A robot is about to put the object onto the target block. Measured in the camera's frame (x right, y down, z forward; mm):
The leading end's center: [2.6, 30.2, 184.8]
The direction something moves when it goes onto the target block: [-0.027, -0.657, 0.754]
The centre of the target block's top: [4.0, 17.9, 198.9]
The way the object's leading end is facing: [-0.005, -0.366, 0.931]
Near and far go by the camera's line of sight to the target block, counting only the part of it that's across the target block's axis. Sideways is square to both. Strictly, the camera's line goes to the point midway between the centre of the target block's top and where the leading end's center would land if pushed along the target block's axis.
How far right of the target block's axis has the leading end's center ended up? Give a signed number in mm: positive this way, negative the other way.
-2

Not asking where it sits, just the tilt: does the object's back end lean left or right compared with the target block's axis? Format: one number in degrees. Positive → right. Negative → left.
0

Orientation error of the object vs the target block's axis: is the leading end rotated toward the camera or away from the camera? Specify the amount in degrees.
away, 20°
